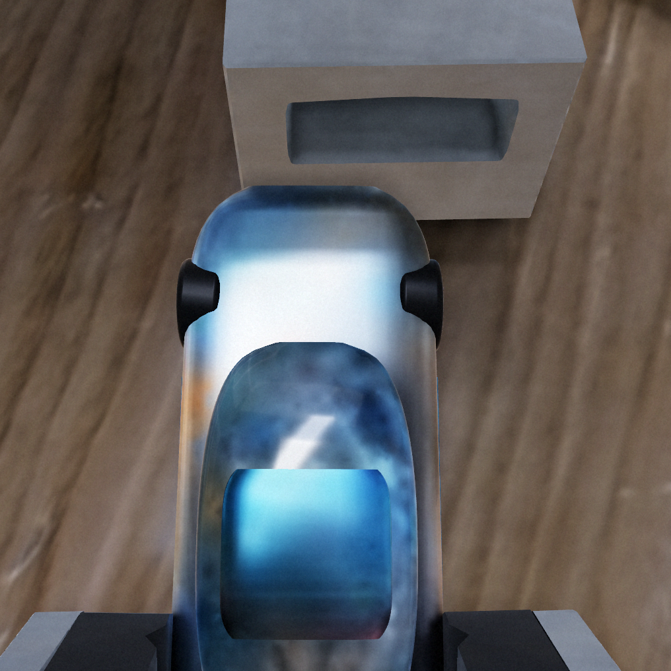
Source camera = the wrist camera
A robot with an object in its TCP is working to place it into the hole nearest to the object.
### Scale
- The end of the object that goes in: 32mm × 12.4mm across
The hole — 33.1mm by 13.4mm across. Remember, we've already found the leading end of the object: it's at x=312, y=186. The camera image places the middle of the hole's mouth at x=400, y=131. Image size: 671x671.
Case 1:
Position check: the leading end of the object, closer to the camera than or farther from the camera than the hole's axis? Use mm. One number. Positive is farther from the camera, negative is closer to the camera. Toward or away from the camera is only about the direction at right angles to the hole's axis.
-7.5
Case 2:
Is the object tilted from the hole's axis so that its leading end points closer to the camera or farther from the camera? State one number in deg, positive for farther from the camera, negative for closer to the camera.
-17
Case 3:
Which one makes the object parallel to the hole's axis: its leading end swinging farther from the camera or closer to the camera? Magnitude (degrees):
17° farther
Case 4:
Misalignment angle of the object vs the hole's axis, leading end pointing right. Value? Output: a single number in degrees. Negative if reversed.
3
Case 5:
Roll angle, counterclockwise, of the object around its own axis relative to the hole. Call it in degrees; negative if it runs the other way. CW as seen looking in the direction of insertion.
0
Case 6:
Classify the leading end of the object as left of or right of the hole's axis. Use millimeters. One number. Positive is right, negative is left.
-12.4
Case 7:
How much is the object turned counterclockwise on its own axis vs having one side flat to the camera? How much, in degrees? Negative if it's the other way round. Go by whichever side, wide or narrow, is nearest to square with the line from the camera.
2
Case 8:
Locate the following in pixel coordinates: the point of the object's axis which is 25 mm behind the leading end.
x=310, y=380
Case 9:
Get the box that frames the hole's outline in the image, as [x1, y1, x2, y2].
[284, 94, 523, 164]
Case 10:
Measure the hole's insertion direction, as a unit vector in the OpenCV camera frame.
[-0.03, -0.87, 0.49]
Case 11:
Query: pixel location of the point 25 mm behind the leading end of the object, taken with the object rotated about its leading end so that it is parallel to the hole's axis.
x=315, y=360
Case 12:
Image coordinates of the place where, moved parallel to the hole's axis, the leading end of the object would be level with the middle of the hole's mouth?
x=310, y=98
